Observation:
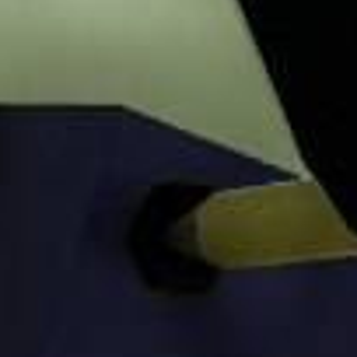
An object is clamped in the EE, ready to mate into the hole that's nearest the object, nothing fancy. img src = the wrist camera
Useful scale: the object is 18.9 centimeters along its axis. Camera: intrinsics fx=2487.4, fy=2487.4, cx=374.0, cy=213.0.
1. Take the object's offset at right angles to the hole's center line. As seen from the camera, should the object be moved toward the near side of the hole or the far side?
far
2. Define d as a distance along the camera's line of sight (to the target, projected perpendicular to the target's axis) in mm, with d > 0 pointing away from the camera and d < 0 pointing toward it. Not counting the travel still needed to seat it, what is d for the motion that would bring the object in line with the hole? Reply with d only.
2.9
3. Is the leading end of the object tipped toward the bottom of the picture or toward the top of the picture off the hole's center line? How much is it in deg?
down, 8°
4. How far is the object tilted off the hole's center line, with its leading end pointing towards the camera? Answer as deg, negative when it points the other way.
7
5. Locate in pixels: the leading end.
[161, 239]
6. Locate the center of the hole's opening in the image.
[181, 239]
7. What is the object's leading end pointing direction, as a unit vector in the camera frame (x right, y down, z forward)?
[-0.65, 0.08, 0.75]
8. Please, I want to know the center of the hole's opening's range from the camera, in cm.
26.2 cm
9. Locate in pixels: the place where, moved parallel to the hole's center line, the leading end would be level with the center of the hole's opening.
[157, 238]
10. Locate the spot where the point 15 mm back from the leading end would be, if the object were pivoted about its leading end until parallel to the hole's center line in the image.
[233, 246]
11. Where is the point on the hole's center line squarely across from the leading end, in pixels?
[185, 240]
